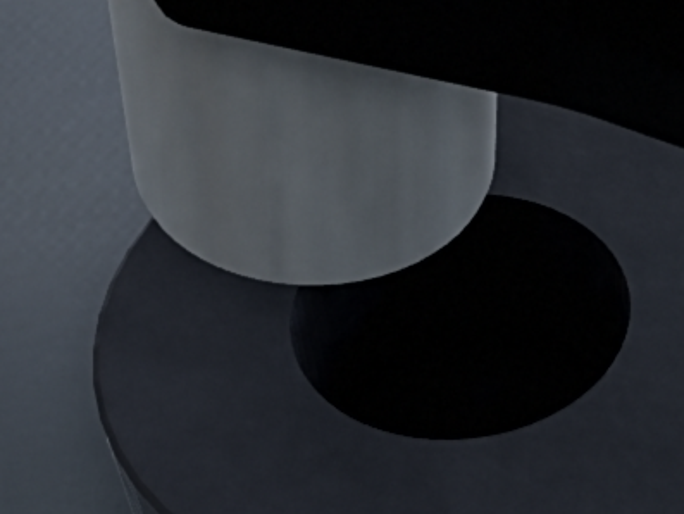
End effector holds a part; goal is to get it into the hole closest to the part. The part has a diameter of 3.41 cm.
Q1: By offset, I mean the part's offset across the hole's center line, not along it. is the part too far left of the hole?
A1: yes

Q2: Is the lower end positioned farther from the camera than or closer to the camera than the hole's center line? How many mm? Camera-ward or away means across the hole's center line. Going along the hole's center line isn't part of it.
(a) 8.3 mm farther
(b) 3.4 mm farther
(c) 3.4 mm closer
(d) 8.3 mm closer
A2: b

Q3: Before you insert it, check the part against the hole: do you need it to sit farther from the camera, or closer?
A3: Closer

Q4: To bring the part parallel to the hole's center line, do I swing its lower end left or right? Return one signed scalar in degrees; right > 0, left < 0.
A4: 6

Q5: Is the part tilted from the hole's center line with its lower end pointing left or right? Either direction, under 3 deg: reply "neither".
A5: left

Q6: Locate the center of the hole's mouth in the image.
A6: (460, 310)

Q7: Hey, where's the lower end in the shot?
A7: (316, 164)

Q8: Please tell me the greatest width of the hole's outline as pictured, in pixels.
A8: 342

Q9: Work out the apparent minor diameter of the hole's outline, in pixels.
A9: 243

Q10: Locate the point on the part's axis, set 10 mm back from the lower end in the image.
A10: (311, 83)

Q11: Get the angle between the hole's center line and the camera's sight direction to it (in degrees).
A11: 45

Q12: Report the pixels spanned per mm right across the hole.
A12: 9.8

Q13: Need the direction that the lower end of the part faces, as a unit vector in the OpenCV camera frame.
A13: [-0.09, 0.64, 0.76]

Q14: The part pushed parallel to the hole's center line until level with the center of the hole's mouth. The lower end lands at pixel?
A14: (343, 304)

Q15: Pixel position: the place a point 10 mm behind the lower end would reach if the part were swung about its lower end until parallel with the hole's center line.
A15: (300, 83)

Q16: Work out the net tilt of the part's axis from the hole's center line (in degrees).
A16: 6
